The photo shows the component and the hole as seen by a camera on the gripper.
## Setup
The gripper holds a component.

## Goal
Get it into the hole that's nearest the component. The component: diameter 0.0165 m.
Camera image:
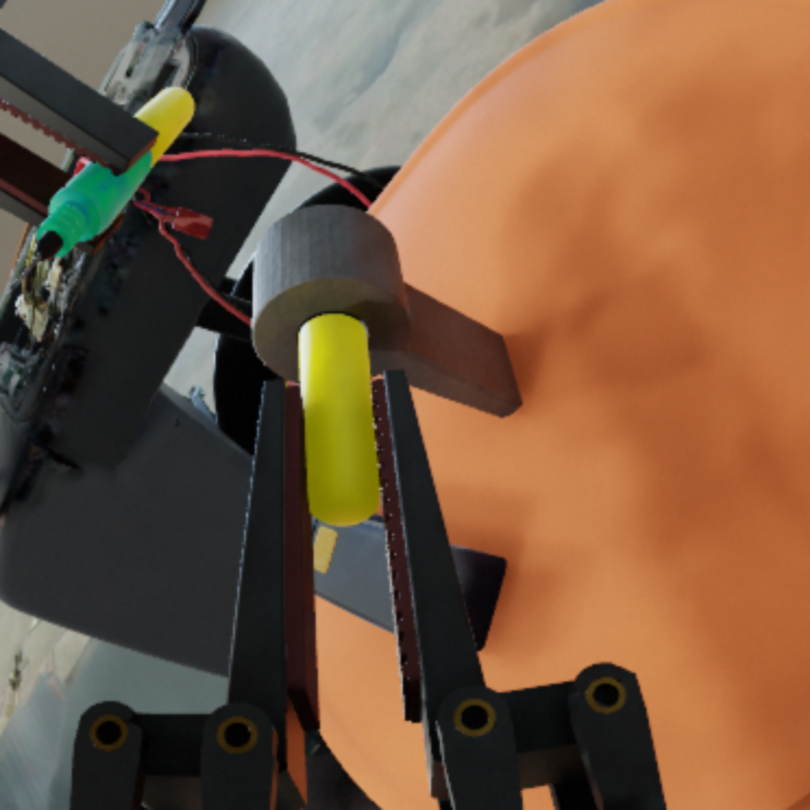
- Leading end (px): (332, 334)
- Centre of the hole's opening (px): (332, 336)
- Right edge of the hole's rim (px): (368, 334)
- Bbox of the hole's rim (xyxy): [295, 310, 368, 361]
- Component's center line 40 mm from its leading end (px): (342, 479)
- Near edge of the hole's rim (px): (330, 310)
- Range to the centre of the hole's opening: 19.5 cm
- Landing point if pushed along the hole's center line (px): (331, 323)
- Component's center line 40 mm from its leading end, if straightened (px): (343, 470)
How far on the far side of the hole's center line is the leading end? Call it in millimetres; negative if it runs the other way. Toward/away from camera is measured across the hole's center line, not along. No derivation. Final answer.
-5
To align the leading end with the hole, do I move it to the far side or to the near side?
Far side
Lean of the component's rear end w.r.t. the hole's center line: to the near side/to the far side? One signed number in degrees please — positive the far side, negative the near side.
5
